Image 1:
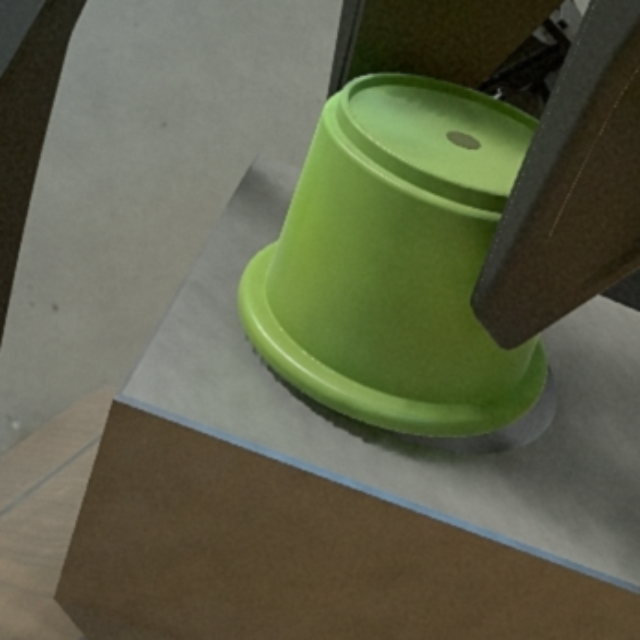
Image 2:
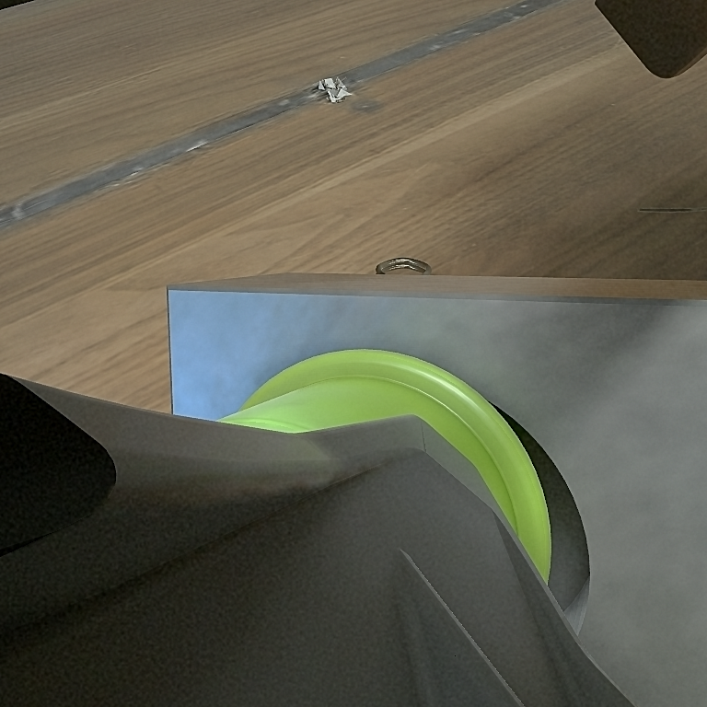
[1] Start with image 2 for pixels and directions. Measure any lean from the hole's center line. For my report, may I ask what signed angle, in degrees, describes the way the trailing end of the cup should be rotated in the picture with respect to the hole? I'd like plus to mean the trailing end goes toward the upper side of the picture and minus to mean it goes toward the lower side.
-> -5.1°
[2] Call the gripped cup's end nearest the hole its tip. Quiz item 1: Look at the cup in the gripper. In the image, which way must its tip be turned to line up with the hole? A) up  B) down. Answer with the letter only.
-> A
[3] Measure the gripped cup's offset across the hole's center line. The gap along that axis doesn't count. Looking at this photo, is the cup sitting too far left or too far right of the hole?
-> It's sitting too far left.
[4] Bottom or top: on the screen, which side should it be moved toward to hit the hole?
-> bottom
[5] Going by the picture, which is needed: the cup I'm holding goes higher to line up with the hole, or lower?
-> lower
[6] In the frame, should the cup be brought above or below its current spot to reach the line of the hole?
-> Below
